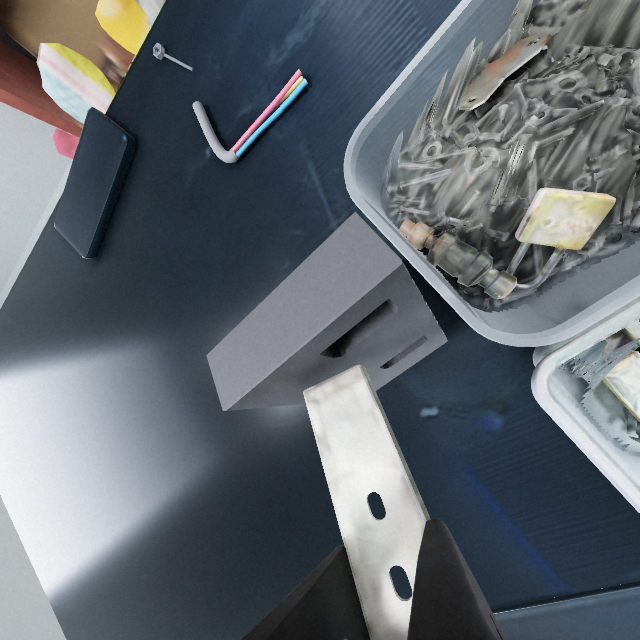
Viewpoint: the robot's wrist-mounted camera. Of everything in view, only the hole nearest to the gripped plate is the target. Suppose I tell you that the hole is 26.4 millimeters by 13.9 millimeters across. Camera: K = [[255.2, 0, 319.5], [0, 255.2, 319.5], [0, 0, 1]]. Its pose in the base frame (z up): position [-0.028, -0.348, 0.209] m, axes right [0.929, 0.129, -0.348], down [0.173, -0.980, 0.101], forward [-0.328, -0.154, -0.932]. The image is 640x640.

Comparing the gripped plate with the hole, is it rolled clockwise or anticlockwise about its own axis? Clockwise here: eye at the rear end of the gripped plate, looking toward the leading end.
Clockwise
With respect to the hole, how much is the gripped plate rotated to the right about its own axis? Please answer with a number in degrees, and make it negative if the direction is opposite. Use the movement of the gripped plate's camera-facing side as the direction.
8.8
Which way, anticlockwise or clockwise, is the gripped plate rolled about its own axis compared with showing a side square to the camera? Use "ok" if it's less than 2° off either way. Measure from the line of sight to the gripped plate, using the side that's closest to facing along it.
Anticlockwise
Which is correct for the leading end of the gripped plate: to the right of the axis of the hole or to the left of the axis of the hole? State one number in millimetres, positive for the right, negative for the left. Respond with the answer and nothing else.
-14.9
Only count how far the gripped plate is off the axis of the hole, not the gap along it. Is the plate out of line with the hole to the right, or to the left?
left
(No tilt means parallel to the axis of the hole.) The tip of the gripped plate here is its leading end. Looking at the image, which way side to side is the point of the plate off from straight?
Right
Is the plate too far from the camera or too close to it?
Too far from the camera, by 5.6 mm.
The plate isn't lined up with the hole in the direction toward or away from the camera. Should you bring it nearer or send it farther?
Nearer
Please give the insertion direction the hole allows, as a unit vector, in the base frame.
[-0.71, 0.60, -0.36]
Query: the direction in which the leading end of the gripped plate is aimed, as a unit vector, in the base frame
[-0.58, 0.66, -0.47]
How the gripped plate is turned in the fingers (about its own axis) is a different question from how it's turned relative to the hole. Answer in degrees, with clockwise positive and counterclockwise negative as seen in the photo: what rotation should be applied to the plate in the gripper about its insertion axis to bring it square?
-2.7°
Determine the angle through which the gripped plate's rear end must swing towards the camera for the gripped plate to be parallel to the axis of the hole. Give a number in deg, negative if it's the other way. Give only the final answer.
-4.1
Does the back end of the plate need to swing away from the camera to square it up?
Yes
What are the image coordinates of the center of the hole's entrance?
(361,332)
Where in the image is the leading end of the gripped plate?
(335,379)
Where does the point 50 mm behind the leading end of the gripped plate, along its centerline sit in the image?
(410,594)
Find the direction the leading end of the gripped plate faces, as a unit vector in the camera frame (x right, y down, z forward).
[-0.29, -0.80, 0.53]
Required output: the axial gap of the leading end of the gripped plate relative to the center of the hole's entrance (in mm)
6.8 mm
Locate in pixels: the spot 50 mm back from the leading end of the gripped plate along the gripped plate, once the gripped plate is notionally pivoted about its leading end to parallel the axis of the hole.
(443,571)
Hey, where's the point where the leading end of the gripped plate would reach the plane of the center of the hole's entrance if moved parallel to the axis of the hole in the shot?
(325,361)
